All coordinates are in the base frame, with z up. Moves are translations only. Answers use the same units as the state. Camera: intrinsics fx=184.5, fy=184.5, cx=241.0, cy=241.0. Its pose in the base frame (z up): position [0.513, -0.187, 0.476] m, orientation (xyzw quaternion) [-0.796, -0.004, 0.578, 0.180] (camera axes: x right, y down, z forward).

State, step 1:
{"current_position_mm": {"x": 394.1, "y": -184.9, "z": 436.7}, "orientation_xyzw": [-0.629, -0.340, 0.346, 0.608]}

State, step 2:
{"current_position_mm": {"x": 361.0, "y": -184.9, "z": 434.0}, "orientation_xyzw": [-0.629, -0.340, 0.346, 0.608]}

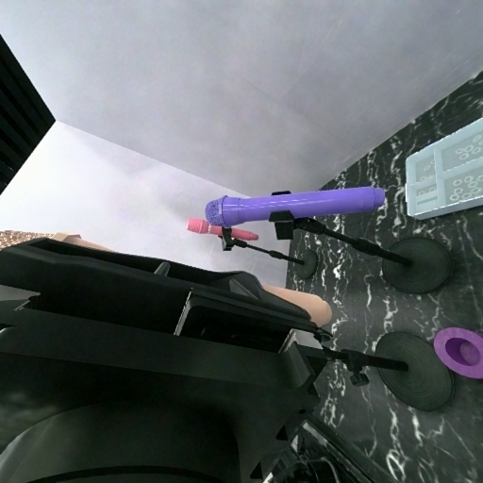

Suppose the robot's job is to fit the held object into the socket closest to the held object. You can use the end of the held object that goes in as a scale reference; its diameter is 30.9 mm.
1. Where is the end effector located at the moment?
{"x": 361.0, "y": -184.9, "z": 434.0}
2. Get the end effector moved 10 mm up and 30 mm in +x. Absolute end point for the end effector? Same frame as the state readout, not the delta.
{"x": 391.0, "y": -184.9, "z": 444.0}
